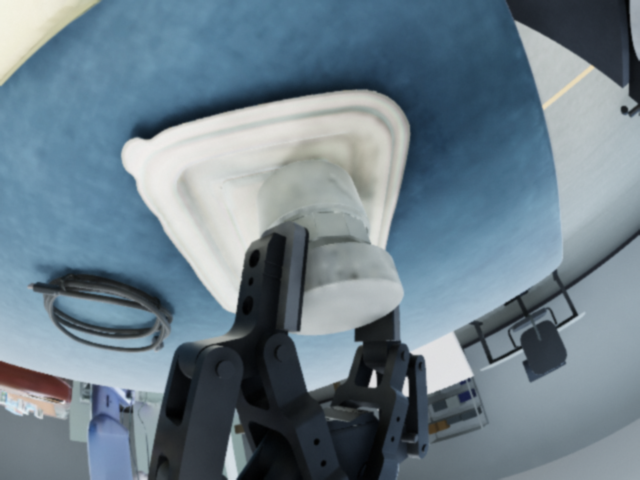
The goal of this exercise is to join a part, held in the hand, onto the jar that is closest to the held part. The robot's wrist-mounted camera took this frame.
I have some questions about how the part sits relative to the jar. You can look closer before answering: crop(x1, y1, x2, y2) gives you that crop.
crop(230, 150, 430, 350)
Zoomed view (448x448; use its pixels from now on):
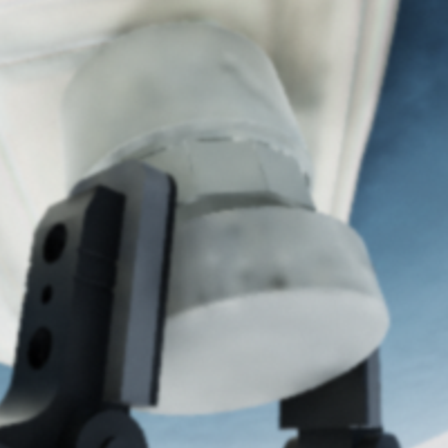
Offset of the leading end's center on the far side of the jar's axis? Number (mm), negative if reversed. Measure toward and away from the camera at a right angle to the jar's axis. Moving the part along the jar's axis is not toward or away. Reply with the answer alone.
0
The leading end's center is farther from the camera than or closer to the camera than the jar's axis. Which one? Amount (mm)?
0 mm
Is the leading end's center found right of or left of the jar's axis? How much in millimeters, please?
3 mm right
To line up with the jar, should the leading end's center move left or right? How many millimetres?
3 mm left
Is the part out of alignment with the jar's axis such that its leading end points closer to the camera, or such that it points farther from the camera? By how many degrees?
0.7 degrees closer
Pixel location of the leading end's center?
[228, 288]
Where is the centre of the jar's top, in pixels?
[209, 267]
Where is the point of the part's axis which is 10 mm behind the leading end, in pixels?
[238, 335]
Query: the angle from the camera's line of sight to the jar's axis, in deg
60.2
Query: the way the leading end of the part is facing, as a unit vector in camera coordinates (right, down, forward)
[-0.18, -0.80, 0.57]
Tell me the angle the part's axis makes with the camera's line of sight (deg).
63.0
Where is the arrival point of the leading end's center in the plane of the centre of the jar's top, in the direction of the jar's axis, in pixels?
[222, 265]
